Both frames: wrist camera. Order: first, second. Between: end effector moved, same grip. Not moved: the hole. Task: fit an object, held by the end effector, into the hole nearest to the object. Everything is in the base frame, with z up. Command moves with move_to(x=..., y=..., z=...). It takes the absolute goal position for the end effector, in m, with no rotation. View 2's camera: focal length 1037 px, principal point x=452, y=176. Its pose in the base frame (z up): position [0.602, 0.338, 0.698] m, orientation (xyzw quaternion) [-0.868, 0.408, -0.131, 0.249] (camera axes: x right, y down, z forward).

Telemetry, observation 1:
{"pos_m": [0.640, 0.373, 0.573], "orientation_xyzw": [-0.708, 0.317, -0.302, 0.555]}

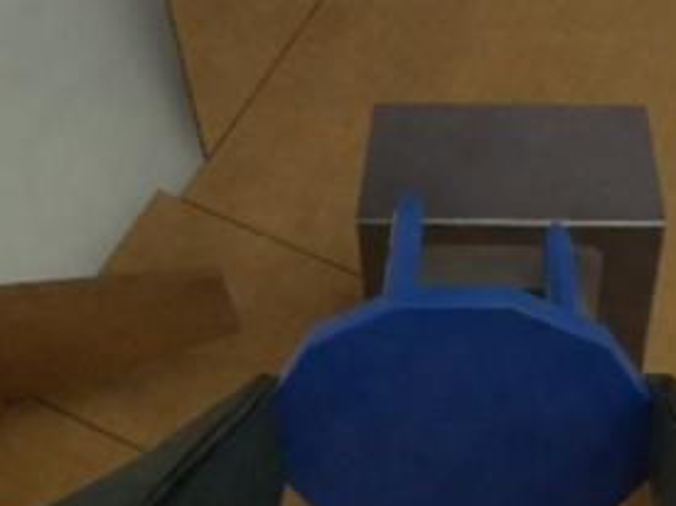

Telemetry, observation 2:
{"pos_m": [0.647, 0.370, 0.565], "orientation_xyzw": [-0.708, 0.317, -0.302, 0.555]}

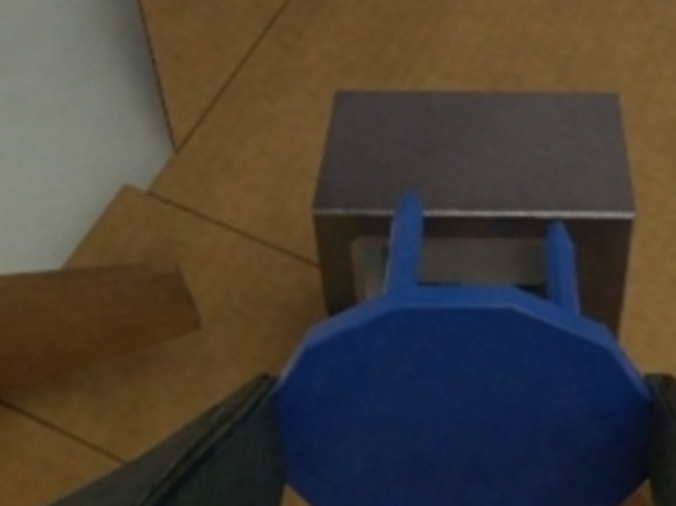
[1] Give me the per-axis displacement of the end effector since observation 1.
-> [0.007, -0.003, -0.008]
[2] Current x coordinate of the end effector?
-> 0.647 m
